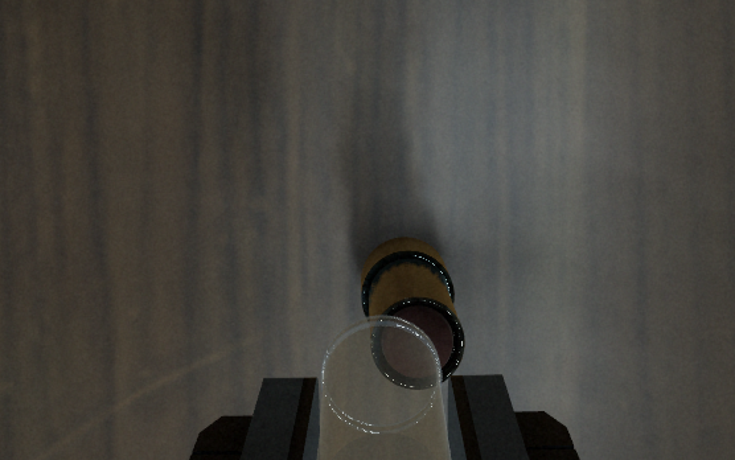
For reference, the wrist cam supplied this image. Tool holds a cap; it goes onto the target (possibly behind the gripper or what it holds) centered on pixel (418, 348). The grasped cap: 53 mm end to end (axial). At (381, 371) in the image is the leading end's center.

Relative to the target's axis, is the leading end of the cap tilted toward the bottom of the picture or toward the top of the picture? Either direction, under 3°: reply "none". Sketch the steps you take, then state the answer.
Leading end at (381, 371)
20 mm back along its center line: (382, 425)
If it were straight, that would be at (383, 407)
The difference has a component of 18.3 px toward the bottom of the picture
At about 7.19 px/mm, that's 18.3 / 7.19 = 2.5 mm
Its tail end leans asin(2.5 / 20) = 7° that way, so its leading end points toward the top of the picture
Answer: up
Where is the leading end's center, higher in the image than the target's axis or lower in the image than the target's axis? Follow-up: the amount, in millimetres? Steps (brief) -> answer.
Leading end at (381, 371), target at (418, 348)
Gap along the axis ≈ 4.7 mm
Pushed straight on, it lands at (380, 363)
Its miss has a component of 14.8 px toward the bottom of the picture
Scale that way ≈ 6.29 px/mm
Offset = 14.8 / 6.29 = 2.4 mm
Answer: lower, 2.4 mm
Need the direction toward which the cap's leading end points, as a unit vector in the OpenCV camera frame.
[-0.04, -0.21, 0.98]
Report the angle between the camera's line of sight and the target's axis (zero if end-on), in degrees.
13°
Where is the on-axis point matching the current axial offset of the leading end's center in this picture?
(420, 355)
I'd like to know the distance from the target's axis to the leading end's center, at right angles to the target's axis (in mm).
6.4 mm
